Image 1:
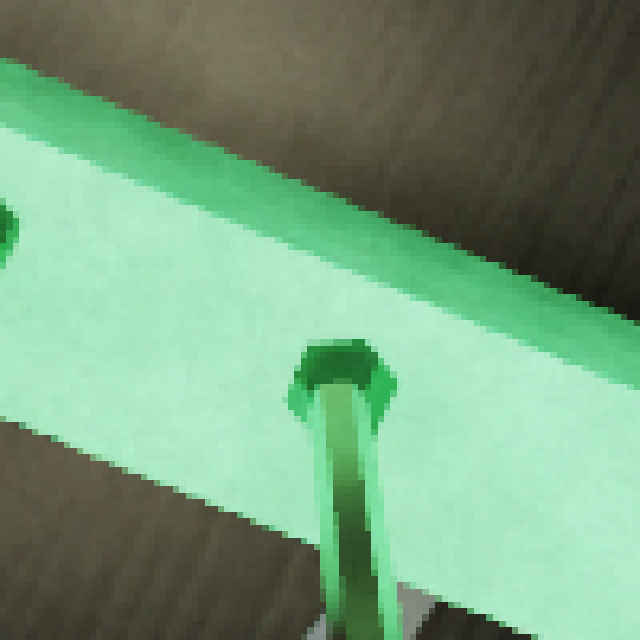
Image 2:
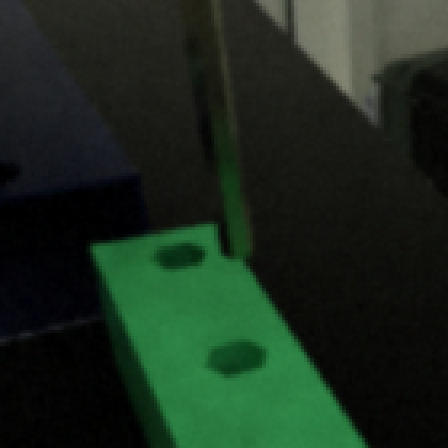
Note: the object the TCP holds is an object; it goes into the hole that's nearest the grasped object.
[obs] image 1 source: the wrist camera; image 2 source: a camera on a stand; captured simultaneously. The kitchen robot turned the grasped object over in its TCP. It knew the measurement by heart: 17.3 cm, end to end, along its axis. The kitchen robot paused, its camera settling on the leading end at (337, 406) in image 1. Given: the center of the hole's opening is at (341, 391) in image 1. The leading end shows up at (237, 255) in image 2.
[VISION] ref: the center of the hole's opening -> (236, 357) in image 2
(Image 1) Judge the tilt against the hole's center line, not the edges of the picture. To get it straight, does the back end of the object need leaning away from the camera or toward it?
Away from the camera
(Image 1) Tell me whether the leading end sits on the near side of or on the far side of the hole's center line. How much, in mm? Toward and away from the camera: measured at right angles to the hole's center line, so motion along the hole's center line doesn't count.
near side, 3.4 mm
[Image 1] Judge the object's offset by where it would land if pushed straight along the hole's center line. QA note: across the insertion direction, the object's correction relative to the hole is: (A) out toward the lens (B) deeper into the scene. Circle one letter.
B
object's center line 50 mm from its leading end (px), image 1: (381, 616)
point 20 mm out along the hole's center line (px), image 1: (355, 467)
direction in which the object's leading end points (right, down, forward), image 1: [-0.05, -0.06, 1.00]
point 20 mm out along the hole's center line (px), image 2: (218, 233)
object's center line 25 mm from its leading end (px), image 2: (219, 73)
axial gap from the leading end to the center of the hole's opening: 15.1 mm
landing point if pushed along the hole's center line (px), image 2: (249, 345)
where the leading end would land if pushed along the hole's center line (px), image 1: (328, 351)
